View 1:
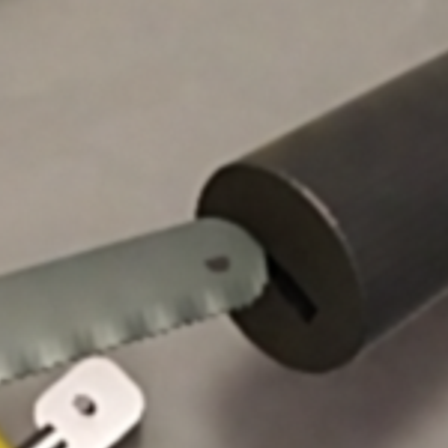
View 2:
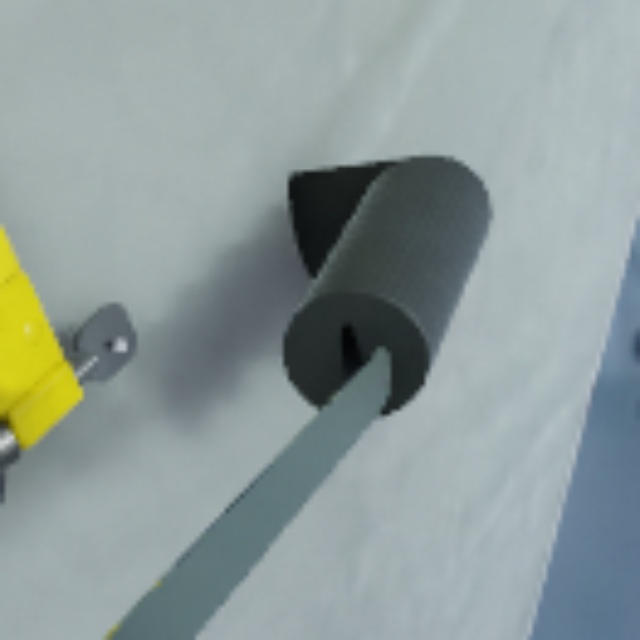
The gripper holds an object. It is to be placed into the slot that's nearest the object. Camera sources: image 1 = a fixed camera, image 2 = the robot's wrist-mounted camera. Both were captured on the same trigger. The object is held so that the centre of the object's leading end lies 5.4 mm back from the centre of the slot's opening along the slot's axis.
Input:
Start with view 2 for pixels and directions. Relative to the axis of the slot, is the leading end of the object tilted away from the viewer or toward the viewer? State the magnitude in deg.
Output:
Away, 12°
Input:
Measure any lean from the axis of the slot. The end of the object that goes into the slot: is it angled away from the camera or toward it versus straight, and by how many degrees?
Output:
Away from the camera, 12°
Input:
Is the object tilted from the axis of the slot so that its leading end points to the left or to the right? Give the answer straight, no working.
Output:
Right
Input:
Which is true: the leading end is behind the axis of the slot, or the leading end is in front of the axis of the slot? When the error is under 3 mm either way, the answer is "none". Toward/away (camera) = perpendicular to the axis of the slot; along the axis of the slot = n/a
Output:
In front
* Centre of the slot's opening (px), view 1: (274, 272)
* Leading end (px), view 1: (262, 250)
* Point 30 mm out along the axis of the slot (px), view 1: (79, 393)
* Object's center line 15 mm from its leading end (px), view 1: (143, 285)
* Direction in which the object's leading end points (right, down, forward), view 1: [0.84, -0.28, 0.46]
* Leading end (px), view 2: (389, 371)
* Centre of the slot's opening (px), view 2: (353, 359)
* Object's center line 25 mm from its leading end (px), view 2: (345, 420)
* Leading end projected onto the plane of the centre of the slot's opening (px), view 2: (396, 355)
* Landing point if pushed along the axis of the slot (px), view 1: (294, 231)
